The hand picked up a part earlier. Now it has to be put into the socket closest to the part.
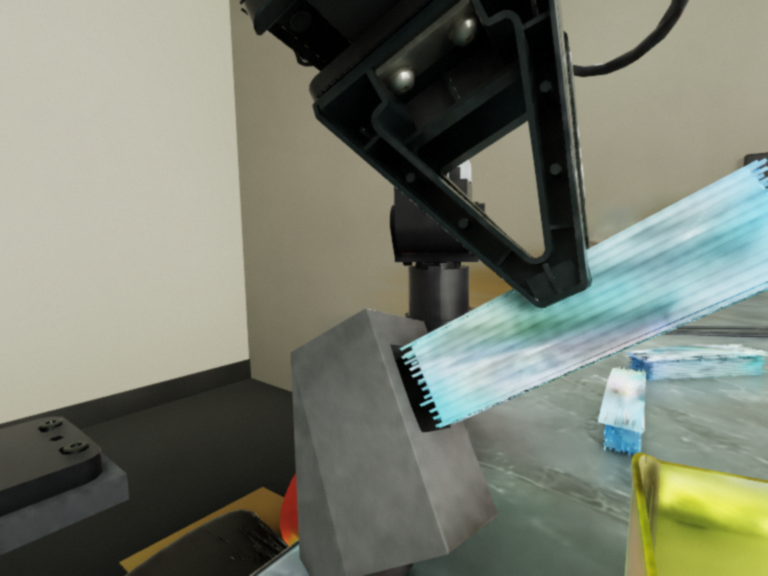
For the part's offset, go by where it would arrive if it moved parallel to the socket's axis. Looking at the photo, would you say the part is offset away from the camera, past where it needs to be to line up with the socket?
No

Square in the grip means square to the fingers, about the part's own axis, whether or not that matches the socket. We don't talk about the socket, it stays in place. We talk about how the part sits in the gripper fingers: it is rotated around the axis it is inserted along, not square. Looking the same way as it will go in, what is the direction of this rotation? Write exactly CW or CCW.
CW

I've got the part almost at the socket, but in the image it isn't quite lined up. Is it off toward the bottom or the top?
bottom

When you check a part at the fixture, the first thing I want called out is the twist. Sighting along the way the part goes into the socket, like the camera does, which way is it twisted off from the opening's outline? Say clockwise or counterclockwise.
counterclockwise
